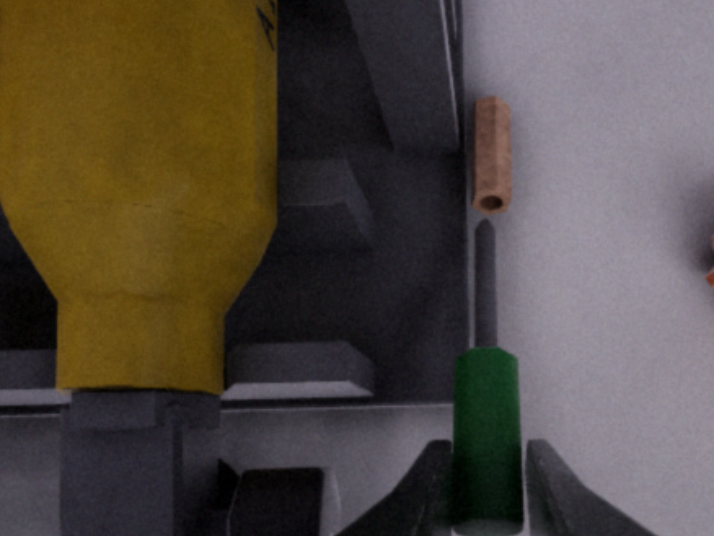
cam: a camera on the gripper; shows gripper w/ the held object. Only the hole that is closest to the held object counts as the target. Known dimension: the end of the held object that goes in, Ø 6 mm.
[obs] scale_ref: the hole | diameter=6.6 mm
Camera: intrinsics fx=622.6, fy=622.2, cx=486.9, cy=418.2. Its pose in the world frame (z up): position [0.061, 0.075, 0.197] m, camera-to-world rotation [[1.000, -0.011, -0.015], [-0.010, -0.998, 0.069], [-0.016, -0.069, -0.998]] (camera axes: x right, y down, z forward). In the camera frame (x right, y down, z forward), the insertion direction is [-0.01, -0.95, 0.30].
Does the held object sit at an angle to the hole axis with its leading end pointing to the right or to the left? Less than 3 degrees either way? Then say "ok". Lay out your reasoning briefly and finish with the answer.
Leading end at [485, 221]
50 mm back along its center line: [486, 364]
If it were straight, that would be at [486, 380]
The difference has a component of 0.7 px to the right
At about 3.8 px/mm, that's 0.7 / 3.8 = 0.2 mm
Its back end leans asin(0.2 / 50) = 0° that way
=> ok
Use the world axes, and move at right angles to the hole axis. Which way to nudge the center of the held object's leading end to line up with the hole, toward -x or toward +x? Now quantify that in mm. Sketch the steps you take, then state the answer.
Move to the right ≈ 1.9 mm, along [1.00, 0.00, -0.01]
Move further from the camera ≈ -1.9 mm, along [-0.01, -0.23, -0.97]
x: 1.9 × 1.0 + -1.9 × -0.01 = 1.9 mm
=> 1.9 mm +x
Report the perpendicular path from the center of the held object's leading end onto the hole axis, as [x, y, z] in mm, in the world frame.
[1.9, 0.4, 1.8]
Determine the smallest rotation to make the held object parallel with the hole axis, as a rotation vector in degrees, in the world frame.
[11, 0, 0]
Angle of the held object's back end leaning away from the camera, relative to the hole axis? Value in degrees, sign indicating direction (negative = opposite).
-11
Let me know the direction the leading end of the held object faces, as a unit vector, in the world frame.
[-0.01, 0.91, -0.41]
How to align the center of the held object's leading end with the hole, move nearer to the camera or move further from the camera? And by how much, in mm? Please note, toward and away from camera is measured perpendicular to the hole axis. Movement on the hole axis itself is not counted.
1.9 mm nearer
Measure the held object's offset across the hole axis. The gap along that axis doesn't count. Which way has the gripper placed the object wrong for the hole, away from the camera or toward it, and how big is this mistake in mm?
Away from the camera, 1.9 mm.
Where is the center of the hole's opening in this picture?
[491, 202]
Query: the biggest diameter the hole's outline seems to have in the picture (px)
23
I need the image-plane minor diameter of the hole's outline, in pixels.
14
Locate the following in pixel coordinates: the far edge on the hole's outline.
[491, 210]
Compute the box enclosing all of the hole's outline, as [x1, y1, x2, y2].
[480, 195, 502, 209]
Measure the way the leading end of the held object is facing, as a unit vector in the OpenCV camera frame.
[-0.01, -0.88, 0.47]
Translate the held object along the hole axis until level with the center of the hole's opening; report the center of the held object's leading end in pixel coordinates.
[485, 207]
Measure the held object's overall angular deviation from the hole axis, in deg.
11
